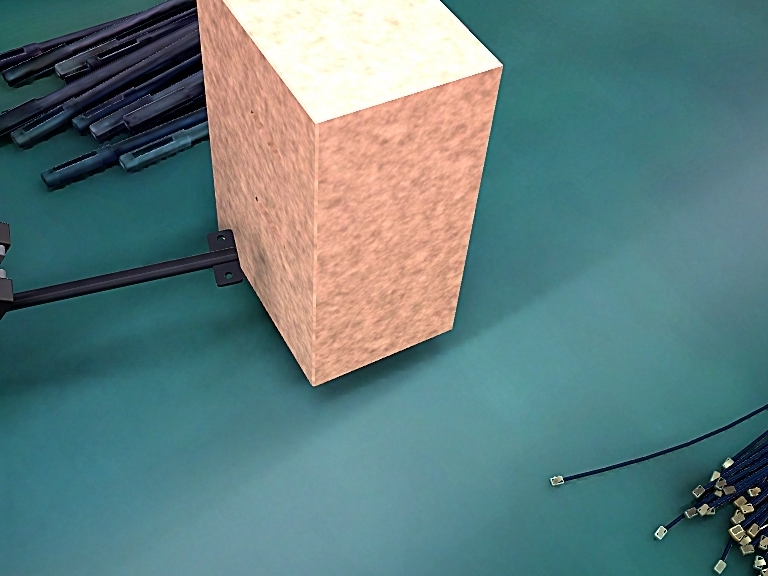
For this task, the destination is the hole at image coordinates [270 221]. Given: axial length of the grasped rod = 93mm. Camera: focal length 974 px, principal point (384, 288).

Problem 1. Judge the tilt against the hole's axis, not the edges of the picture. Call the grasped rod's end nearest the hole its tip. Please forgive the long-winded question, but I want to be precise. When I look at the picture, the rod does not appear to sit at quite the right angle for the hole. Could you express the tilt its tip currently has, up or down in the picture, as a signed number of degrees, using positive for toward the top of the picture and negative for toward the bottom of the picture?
-7°

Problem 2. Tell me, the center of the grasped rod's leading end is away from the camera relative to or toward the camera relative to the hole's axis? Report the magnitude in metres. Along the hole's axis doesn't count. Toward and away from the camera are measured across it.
Away, 0.0093 m

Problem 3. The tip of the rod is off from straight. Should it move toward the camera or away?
away

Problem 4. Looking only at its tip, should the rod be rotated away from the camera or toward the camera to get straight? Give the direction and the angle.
Away from the camera, 14°
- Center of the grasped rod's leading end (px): (237, 254)
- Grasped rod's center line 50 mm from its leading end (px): (54, 293)
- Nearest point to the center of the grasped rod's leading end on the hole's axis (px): (238, 232)
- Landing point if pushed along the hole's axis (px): (268, 243)
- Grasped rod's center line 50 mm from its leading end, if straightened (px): (59, 317)
